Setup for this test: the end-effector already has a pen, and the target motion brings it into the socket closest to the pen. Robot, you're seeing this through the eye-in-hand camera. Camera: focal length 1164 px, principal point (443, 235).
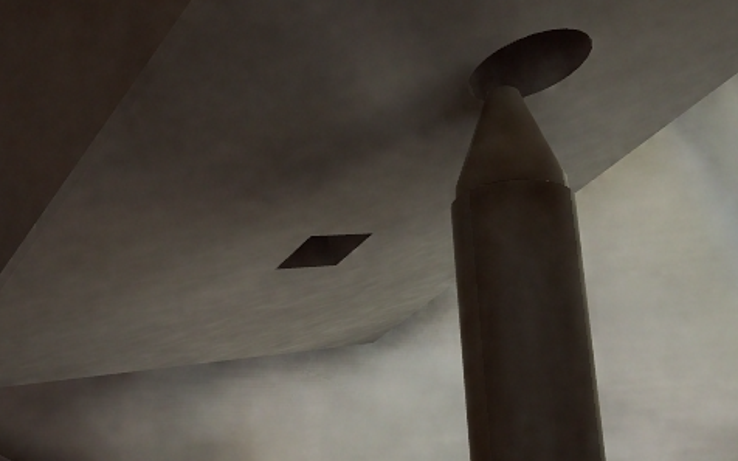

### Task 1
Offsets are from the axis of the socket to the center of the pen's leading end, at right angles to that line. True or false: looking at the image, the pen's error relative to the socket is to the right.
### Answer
False
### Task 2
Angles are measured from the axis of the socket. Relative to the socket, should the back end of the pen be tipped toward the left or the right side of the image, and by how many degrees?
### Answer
Toward the right side, 14 degrees
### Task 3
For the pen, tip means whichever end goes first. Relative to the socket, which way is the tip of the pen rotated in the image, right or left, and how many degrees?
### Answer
Right, 14 degrees
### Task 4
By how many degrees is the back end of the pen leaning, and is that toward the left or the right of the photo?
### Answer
14°, toward the left.
